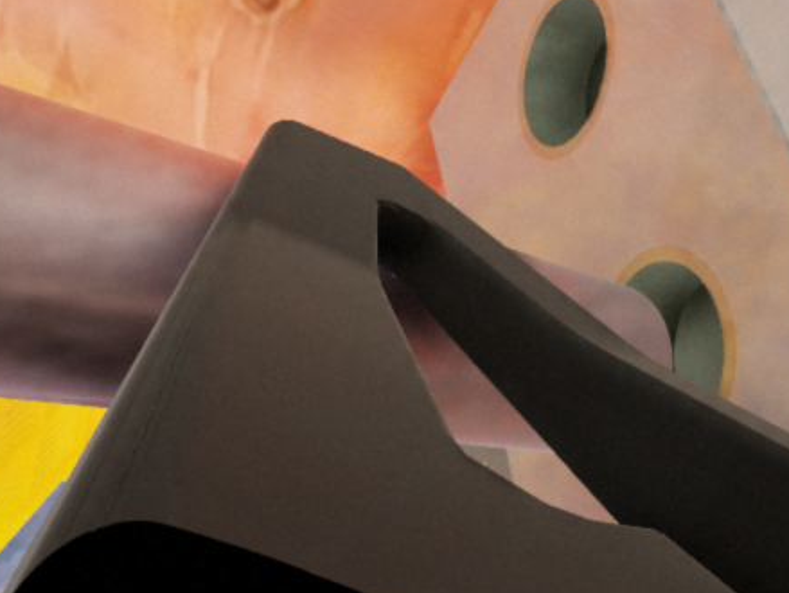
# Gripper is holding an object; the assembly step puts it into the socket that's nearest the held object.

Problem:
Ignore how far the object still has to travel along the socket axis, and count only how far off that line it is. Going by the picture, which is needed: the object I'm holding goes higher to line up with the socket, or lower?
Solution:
higher

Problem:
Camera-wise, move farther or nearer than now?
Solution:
Farther

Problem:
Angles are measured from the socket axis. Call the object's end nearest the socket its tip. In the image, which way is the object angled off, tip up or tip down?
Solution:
Tip down

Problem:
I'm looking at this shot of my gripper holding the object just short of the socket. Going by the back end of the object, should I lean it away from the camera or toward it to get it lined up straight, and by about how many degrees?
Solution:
Away from the camera, 14°
